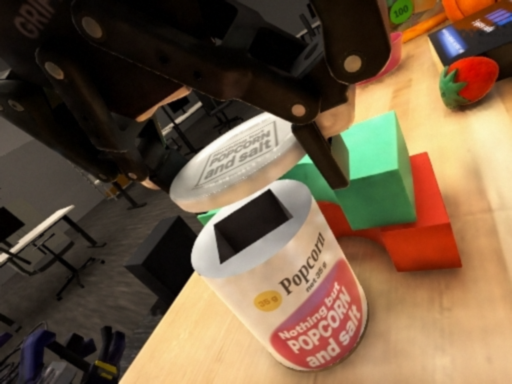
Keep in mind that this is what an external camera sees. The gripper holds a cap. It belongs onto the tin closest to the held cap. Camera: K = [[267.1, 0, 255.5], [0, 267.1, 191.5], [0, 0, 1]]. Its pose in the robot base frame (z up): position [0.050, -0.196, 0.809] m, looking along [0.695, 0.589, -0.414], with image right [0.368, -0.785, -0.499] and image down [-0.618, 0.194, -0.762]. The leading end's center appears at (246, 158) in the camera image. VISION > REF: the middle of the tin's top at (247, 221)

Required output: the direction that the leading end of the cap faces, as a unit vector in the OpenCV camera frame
[0.48, 0.76, 0.44]
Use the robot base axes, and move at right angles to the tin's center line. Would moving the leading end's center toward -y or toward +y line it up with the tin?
+y
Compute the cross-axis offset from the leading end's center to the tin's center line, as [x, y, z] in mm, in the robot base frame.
[-9.6, 14.8, 0.0]
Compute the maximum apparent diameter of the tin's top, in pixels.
140
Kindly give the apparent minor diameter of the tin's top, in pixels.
69
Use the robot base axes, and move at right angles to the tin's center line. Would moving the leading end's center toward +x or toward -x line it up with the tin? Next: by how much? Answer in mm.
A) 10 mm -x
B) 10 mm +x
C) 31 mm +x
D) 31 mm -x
A
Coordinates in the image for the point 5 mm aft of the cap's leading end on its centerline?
(241, 149)
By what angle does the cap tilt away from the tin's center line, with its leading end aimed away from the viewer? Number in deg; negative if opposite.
+1
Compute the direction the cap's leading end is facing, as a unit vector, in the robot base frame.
[0.01, 0.03, -1.00]
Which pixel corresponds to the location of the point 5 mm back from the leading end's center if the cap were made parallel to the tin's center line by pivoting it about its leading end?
(240, 149)
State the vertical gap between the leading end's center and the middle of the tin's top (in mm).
31
